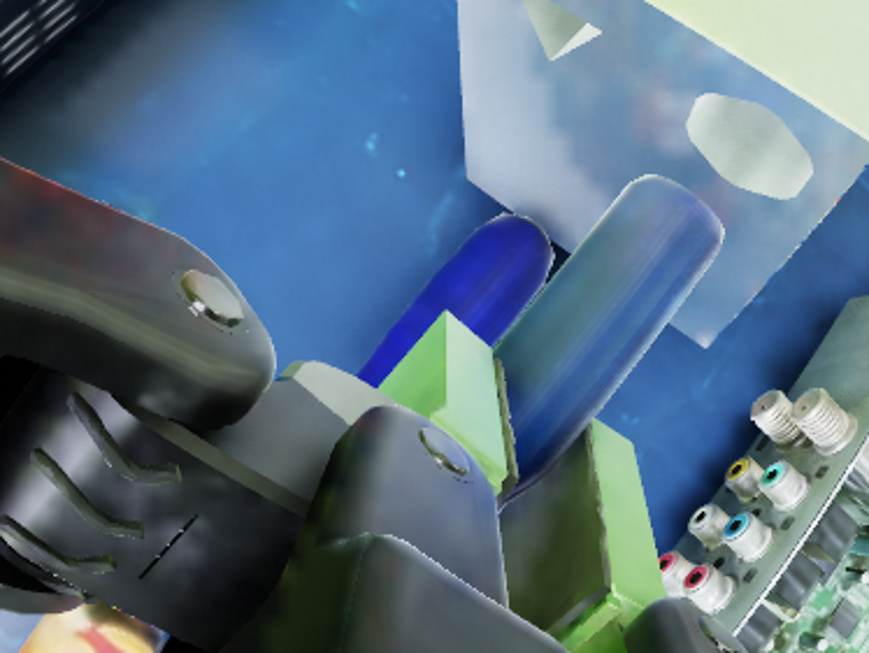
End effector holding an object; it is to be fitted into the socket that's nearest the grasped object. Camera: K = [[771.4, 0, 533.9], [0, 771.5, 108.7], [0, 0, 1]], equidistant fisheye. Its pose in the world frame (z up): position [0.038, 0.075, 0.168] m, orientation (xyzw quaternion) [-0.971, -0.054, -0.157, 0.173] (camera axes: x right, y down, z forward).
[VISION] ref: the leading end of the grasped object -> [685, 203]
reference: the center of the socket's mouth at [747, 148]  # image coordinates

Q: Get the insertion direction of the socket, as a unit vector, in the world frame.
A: [0.60, 0.80, 0.00]
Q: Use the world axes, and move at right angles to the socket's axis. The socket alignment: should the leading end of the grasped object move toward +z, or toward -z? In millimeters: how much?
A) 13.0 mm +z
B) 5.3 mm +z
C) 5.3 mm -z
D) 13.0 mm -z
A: B
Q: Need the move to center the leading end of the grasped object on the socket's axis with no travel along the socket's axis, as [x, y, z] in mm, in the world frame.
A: [0.8, -0.6, 5.3]
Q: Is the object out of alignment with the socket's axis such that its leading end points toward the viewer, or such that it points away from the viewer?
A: Toward
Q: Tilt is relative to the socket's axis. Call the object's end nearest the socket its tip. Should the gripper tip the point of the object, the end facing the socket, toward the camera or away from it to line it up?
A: Away from it
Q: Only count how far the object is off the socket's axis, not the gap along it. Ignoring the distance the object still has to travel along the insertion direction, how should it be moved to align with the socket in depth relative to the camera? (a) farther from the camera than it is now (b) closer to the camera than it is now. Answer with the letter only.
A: b
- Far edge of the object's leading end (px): [676, 218]
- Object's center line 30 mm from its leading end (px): [547, 381]
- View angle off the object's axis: 69 deg
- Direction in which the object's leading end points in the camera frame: [0.63, -0.71, 0.33]
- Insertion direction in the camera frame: [0.61, -0.65, 0.45]
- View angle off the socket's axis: 55 deg
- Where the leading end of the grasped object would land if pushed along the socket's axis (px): [722, 153]
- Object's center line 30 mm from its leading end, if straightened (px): [551, 378]
